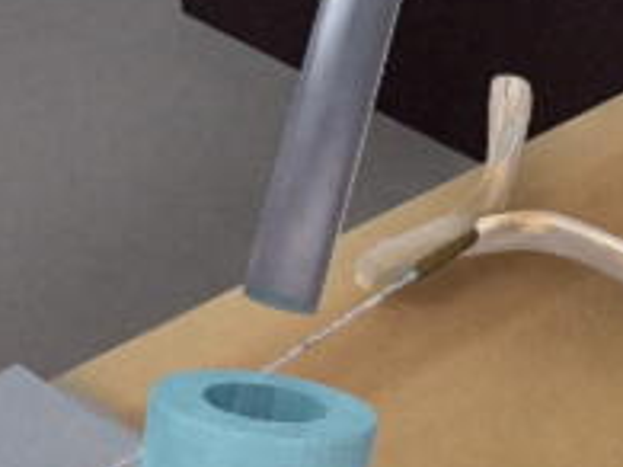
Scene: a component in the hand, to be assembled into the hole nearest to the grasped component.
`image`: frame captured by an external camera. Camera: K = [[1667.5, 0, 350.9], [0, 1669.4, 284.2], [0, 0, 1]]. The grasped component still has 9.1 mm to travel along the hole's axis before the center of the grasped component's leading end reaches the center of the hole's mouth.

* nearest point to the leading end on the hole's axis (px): (279, 302)
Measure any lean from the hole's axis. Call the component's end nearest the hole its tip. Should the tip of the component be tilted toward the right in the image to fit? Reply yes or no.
yes
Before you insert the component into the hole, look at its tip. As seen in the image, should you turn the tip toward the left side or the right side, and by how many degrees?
The right side, 7 degrees
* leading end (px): (280, 303)
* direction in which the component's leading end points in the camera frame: [-0.24, 0.95, -0.20]
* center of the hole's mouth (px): (265, 402)
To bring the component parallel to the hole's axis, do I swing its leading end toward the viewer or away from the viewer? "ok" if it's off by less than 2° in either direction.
away
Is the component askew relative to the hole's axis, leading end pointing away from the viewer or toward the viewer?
toward
